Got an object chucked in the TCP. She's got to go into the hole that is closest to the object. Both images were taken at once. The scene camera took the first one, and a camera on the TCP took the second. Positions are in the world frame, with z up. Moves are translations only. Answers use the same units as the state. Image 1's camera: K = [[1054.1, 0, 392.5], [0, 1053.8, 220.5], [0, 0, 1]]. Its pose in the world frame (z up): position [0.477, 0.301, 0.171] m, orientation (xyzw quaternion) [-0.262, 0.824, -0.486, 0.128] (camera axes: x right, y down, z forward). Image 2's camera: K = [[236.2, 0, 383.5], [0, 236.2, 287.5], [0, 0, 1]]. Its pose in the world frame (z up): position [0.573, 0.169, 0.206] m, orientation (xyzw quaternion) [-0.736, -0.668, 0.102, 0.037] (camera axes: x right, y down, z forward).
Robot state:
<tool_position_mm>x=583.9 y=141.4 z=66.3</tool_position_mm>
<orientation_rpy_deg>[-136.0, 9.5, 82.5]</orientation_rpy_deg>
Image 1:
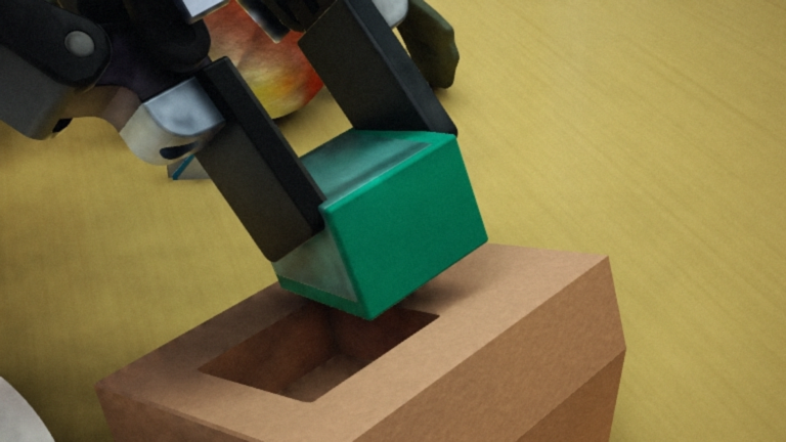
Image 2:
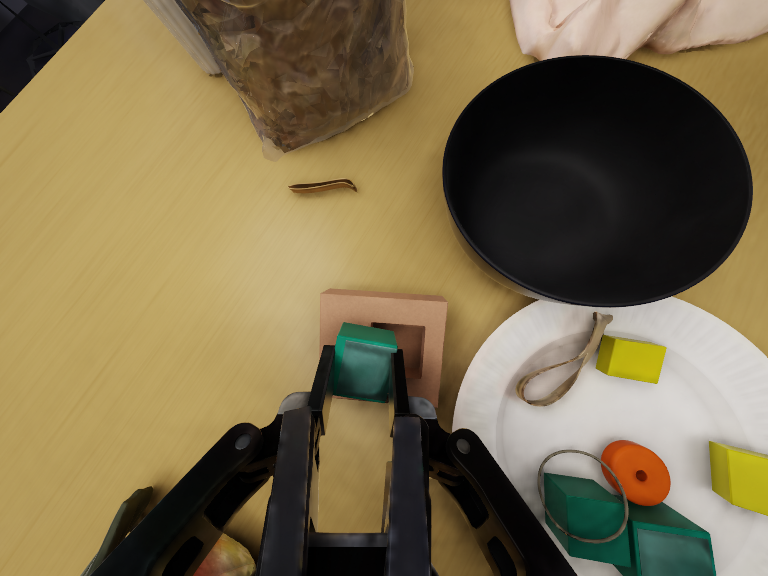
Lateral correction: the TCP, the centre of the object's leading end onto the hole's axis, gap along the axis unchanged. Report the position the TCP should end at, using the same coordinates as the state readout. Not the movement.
x=588.5 y=162.1 z=64.6
